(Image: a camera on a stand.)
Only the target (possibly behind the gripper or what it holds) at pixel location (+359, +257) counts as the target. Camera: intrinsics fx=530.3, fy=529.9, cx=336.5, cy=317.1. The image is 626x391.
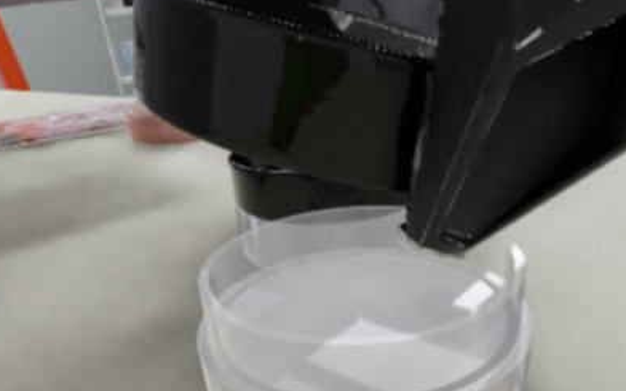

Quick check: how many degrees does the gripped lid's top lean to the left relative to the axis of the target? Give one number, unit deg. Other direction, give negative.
-15

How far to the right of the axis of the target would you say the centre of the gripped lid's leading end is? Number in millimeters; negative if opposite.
-1.1

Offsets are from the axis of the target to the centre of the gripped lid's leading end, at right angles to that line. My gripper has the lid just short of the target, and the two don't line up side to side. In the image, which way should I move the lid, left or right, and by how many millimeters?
Right, 1.1 mm

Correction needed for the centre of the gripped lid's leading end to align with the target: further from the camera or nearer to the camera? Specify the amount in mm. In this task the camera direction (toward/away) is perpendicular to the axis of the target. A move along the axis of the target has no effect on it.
further, 0.2 mm

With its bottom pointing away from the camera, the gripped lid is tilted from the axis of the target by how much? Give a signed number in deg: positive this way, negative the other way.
2

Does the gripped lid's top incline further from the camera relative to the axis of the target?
no
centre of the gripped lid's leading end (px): (344, 121)
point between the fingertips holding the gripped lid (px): (306, 147)
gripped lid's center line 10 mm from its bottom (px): (361, 37)
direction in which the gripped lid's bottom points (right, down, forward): [-0.20, 0.83, 0.52]
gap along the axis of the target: 19.8 mm
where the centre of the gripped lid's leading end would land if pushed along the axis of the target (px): (352, 258)
